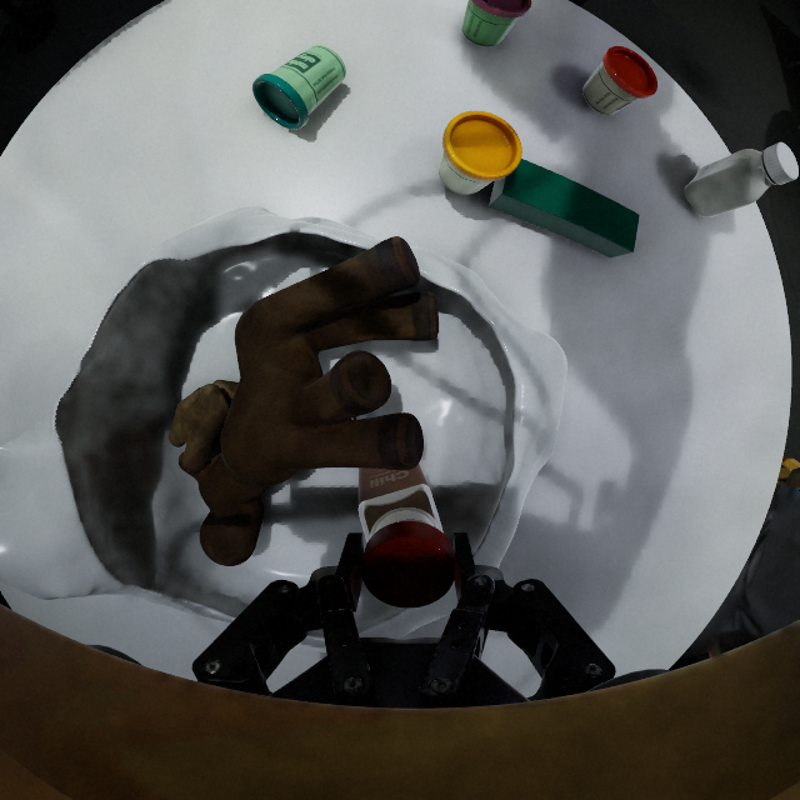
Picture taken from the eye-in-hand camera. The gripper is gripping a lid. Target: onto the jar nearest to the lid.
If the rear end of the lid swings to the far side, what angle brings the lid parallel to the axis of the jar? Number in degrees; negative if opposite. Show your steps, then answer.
If it were straight, the lid would be seen about 32° from end-on
It's seen about 36° from end-on
Its rear end leans 36 - 32 = 4° to the far side, so its leading end points to the near side
Answer: -4
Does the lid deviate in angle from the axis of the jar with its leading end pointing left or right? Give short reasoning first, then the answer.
Leading end at (409, 557)
10 mm back along its center line: (408, 569)
If it were straight, that would be at (411, 568)
The difference has a component of 3.1 px left
At about 2.11 px/mm, that's 3.1 / 2.11 = 1.5 mm
Its rear end leans asin(1.5 / 10) = 9° that way, so its leading end points right
Answer: right
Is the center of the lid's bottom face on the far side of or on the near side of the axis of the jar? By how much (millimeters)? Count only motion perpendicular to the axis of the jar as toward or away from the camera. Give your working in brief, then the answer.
Leading end at (409, 557), jar at (408, 552)
Gap along the axis ≈ 5.9 mm
Pushed straight on, it lands at (407, 551)
Its miss has a component of 0.4 px to the near side
Scale that way ≈ 1.65 px/mm
Offset = 0.4 / 1.65 = 0.2 mm
Answer: 0.2 mm to the near side
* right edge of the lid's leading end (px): (453, 551)
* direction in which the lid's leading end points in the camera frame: [0.05, -0.24, 0.97]
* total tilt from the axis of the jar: 9 deg
